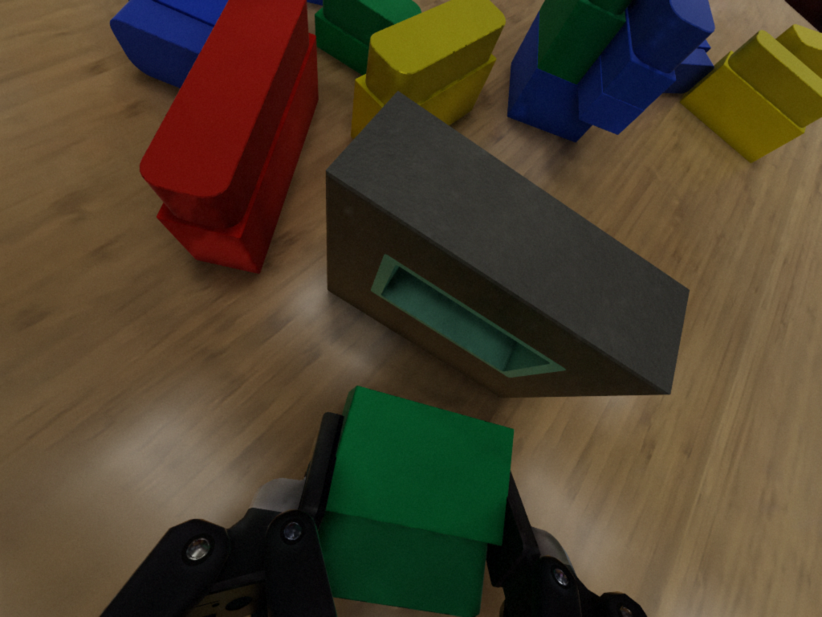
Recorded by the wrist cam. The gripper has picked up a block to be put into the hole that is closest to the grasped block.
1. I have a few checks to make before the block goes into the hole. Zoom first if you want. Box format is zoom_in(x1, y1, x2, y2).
zoom_in(190, 100, 690, 600)
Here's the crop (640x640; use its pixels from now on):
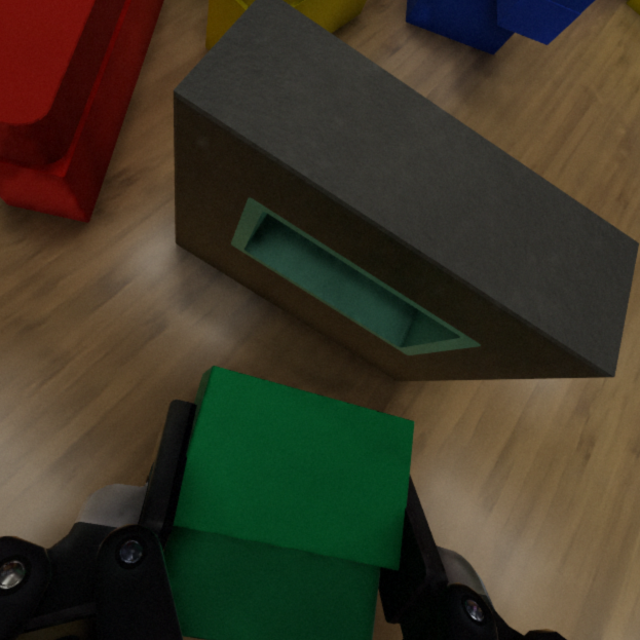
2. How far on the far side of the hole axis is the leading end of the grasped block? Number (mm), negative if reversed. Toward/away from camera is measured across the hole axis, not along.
20.2
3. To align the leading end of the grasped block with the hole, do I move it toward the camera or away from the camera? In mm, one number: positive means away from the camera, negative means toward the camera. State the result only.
-20.2
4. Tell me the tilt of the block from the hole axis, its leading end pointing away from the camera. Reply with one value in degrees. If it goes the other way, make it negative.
-1
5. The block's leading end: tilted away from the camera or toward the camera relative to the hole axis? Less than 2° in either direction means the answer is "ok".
ok
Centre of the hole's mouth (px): [341, 288]
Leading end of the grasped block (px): [302, 395]
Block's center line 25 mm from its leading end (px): [284, 481]
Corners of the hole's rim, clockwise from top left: [262, 210], [461, 337], [400, 347], [243, 249]
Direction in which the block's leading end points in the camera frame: [0.23, -0.90, 0.38]
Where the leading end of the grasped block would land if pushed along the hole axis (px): [342, 314]
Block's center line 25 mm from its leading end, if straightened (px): [263, 472]
